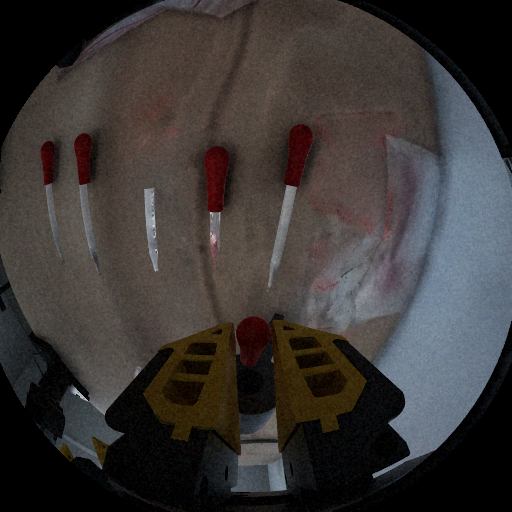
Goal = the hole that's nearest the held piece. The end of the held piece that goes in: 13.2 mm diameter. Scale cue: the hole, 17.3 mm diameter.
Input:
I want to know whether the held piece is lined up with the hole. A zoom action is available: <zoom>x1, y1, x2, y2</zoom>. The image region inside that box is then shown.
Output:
<zoom>150, 280, 300, 430</zoom>
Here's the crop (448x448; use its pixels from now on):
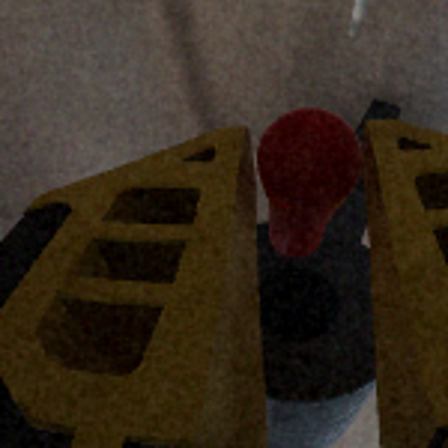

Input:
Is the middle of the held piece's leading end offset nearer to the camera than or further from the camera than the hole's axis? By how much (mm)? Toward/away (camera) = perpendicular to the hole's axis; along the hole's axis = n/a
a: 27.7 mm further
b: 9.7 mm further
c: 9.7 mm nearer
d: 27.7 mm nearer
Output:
b

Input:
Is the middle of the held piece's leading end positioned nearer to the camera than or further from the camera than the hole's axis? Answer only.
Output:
Further

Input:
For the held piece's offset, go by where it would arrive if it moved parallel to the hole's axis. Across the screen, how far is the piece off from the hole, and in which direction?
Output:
3.4 mm to the left

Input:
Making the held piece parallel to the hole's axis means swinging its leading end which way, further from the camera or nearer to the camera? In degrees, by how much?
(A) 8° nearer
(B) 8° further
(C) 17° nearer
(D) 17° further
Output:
C

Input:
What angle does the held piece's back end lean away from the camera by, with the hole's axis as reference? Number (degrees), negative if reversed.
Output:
-17
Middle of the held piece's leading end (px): (295,234)
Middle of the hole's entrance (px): (297,302)
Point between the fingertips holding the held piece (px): (307,140)
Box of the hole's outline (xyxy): [252, 267, 341, 340]
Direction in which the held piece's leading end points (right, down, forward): [-0.09, 0.77, 0.63]
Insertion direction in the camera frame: [-0.15, 0.92, 0.37]
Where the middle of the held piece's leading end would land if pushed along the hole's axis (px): (289,261)
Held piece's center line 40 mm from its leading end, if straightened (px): (328,77)
